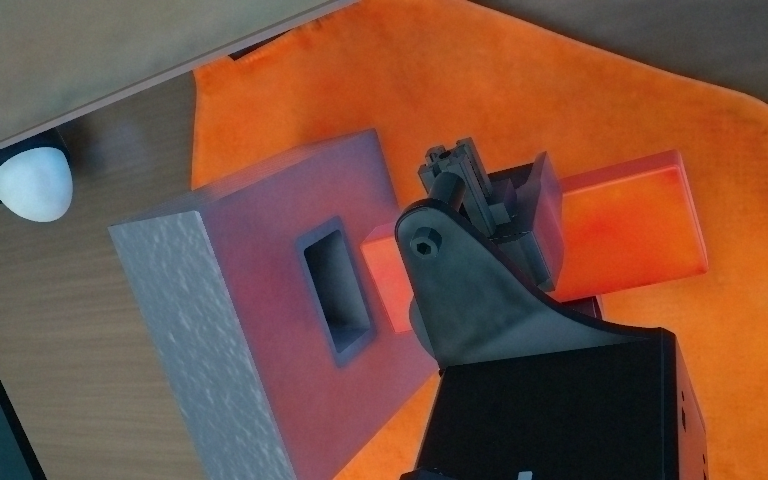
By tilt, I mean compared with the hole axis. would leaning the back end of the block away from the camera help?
no
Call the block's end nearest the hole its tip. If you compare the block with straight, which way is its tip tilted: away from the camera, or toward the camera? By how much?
Toward the camera, 11.1 degrees
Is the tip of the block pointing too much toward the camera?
Yes
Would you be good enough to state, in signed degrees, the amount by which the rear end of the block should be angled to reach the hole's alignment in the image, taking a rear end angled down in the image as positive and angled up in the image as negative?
+7.0°
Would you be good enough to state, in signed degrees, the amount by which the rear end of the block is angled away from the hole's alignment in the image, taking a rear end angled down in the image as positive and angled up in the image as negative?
-7.0°
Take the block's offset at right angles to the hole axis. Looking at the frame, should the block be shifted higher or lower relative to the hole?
Lower
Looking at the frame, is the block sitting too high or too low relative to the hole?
Too high
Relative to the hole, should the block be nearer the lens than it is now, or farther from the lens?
Nearer
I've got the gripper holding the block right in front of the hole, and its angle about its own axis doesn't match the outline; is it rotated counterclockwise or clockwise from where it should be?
It's rotated 3.4° counterclockwise from where it should be.
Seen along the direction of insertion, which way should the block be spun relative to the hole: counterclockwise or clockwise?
It should be spun clockwise.
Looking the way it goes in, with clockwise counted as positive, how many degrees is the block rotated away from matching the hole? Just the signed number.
-3.4
